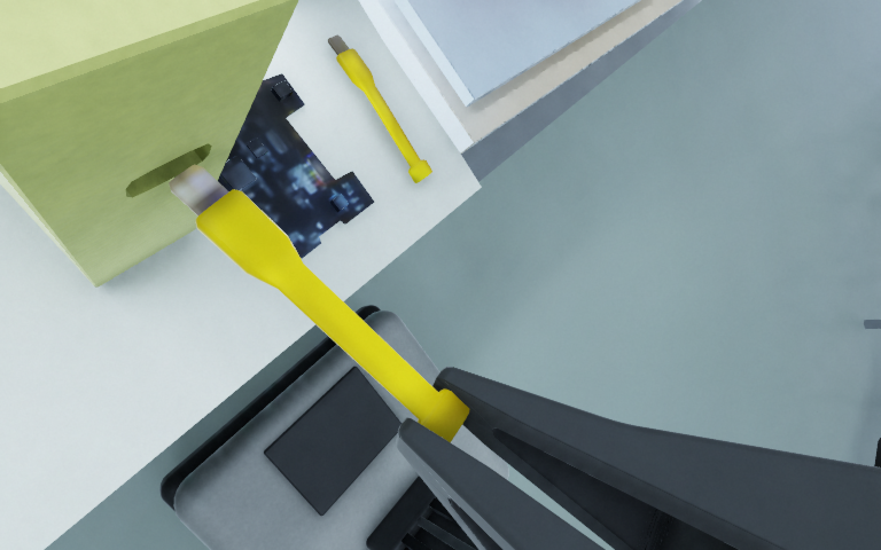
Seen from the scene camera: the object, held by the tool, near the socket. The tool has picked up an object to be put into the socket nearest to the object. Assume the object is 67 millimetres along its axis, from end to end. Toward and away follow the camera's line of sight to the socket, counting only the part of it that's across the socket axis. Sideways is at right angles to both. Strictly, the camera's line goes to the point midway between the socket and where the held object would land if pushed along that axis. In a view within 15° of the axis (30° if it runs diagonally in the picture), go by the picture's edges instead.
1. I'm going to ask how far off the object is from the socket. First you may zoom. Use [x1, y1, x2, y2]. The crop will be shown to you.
[40, 20, 350, 330]
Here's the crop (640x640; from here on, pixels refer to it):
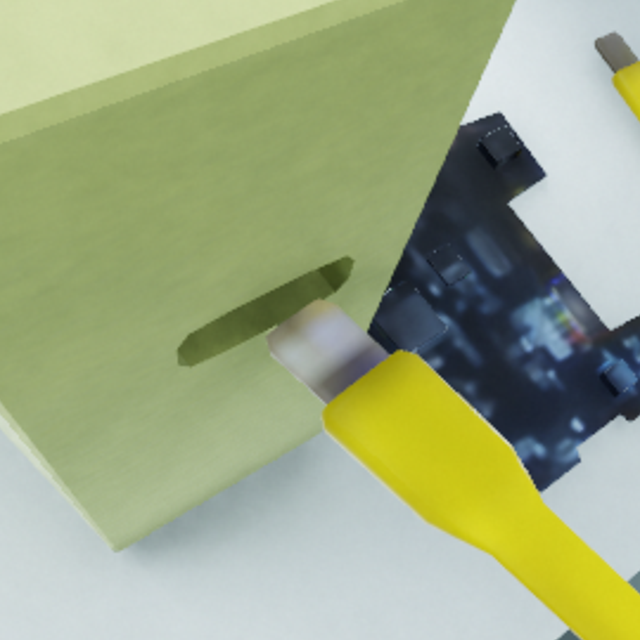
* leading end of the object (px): x=293, y=319
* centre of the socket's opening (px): x=268, y=311
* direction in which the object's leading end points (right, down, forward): [-0.68, -0.70, -0.21]
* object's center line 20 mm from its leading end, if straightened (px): x=454, y=519
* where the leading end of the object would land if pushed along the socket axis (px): x=274, y=296

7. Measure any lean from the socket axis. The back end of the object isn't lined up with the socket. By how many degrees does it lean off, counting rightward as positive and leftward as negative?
+8°

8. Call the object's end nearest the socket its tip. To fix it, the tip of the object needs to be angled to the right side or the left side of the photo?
It needs to be angled to the right side.

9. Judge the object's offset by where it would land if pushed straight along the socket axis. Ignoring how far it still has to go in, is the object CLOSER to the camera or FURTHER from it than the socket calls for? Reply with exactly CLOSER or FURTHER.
CLOSER

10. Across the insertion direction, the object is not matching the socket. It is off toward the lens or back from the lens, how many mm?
Toward the lens, 3.2 mm.

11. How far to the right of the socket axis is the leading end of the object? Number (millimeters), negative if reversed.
+1.1

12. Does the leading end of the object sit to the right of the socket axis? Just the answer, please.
yes
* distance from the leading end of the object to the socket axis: 3.4 mm
